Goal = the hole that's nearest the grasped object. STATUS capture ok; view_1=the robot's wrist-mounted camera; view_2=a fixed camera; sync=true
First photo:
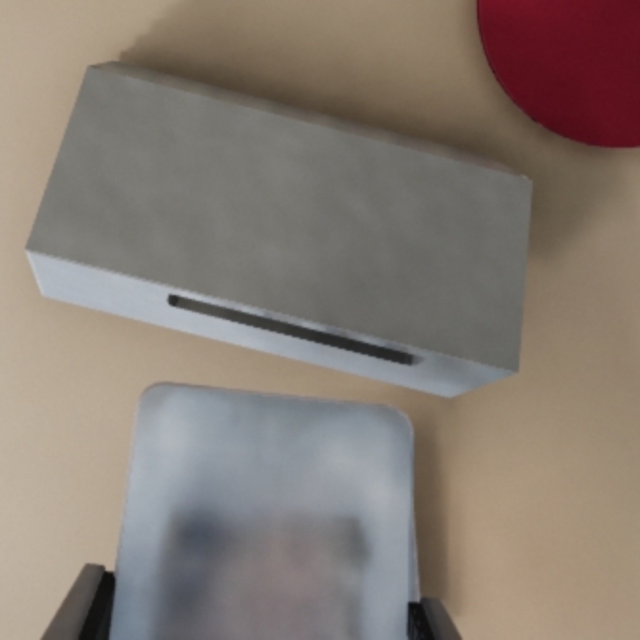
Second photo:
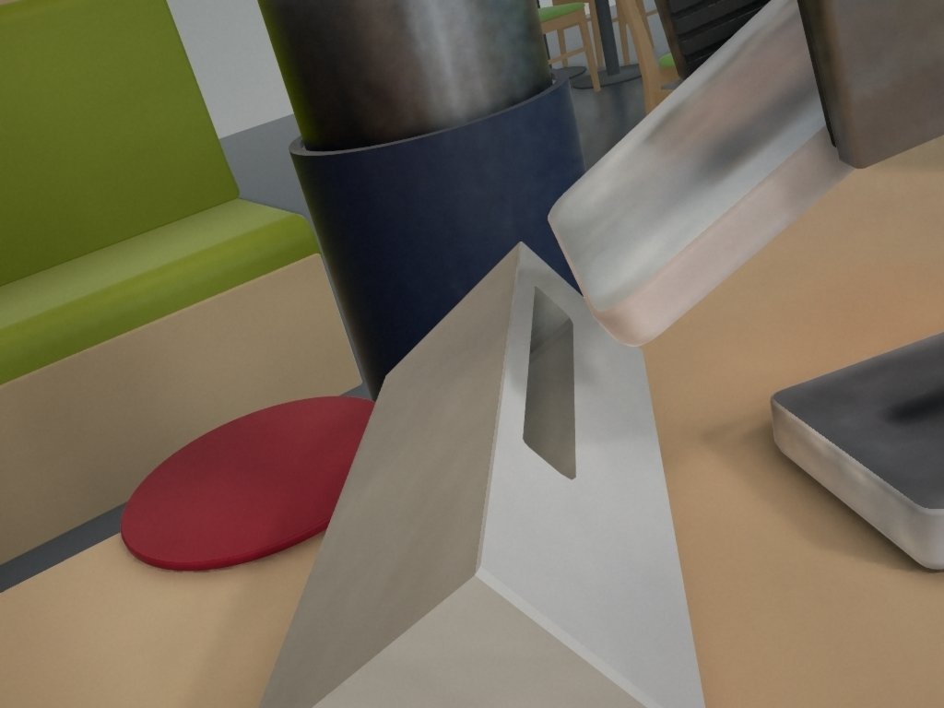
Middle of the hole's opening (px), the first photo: [294, 331]
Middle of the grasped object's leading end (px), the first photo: [275, 394]
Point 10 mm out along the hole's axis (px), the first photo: [287, 370]
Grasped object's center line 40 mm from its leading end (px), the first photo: [261, 587]
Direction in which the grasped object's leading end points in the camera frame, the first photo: [0.10, -0.94, 0.33]
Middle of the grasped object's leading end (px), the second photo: [579, 274]
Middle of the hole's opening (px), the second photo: [552, 369]
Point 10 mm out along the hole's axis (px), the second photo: [589, 335]
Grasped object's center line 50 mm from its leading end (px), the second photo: [808, 69]
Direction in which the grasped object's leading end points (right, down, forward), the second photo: [-0.72, 0.65, 0.25]
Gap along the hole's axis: 18 mm
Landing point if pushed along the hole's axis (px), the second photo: [509, 340]
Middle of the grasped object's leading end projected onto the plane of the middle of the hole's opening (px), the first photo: [290, 318]
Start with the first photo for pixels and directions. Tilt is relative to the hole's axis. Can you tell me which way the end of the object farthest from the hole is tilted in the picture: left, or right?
Right
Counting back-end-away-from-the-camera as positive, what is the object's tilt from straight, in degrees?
5 degrees
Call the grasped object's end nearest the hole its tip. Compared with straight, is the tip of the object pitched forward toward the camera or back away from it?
The tip is pitched forward toward the camera.
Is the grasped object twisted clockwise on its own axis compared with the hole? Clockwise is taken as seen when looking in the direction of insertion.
No
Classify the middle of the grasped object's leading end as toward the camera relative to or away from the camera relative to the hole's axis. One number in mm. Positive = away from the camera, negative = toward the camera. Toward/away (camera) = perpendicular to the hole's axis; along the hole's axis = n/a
-11
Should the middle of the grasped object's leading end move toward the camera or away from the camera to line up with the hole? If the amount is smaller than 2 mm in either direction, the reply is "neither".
Away
